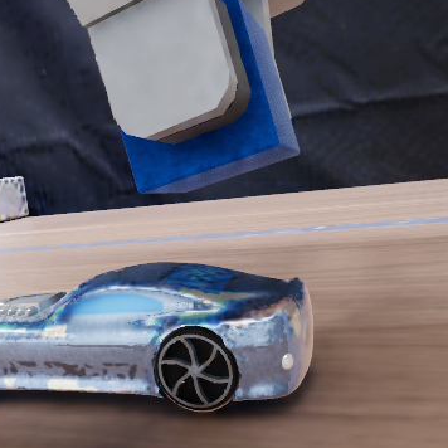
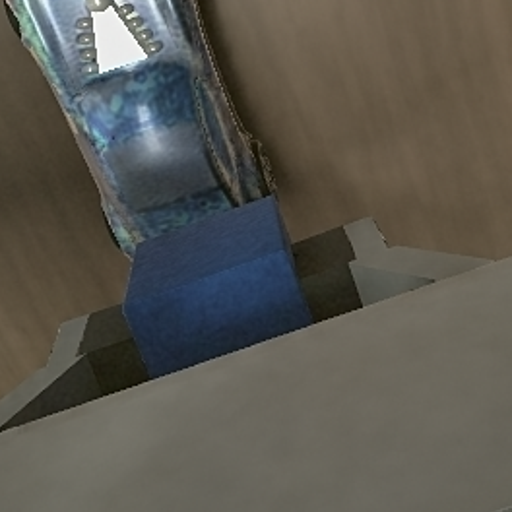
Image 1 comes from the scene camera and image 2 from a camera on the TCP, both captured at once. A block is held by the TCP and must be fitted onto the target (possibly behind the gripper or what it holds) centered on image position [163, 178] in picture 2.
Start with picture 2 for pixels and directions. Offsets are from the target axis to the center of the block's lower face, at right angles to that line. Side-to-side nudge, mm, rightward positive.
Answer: -12 mm
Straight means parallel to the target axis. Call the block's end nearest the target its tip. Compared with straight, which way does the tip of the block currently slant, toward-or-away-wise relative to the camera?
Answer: Away from the camera
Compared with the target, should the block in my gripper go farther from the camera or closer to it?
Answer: It should go closer to the camera.
